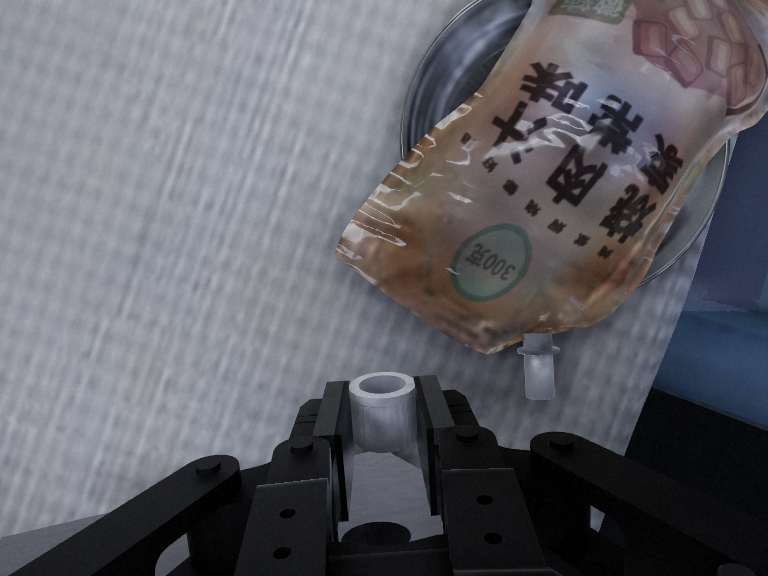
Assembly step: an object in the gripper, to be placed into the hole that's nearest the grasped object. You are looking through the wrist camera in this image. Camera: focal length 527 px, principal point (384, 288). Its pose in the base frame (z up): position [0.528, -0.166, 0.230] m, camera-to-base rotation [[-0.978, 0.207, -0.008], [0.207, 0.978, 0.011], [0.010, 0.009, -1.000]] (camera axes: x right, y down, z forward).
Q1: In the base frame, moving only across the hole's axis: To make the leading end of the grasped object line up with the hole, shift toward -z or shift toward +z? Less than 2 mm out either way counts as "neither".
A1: +z
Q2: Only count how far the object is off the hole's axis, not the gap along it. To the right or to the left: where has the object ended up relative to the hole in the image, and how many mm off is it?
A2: To the right, 5 mm
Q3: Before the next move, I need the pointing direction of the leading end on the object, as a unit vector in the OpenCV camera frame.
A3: [0.05, 0.98, 0.21]
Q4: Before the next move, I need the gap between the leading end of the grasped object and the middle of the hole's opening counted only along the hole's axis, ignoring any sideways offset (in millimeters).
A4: 27
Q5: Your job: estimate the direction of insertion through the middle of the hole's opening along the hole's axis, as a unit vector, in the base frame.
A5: [0.14, 0.99, 0.00]
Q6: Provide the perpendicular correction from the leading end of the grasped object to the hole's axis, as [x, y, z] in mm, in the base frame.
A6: [4.6, -0.6, 3.4]
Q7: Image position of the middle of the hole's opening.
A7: (376, 537)
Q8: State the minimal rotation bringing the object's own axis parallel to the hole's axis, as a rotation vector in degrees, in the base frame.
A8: [11, -2, 1]
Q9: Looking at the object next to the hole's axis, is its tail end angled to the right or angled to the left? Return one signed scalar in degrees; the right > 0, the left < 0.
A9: 1
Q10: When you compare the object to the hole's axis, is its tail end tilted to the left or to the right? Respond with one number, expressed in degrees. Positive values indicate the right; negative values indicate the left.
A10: 1
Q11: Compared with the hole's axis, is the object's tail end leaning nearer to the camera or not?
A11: yes
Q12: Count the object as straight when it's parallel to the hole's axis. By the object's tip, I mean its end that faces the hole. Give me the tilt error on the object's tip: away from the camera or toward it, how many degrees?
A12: Away from the camera, 12°
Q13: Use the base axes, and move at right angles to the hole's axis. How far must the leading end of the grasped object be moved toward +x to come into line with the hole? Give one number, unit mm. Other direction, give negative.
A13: 5
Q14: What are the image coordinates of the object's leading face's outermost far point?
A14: (384, 422)
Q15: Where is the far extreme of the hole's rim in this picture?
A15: (375, 521)
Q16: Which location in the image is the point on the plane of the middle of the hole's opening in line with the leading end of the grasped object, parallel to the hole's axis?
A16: (392, 530)
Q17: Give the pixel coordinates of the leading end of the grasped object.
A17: (385, 437)
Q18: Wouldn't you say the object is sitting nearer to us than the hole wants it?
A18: No
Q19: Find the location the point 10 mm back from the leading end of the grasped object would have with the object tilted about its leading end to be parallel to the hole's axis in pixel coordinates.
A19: (382, 403)
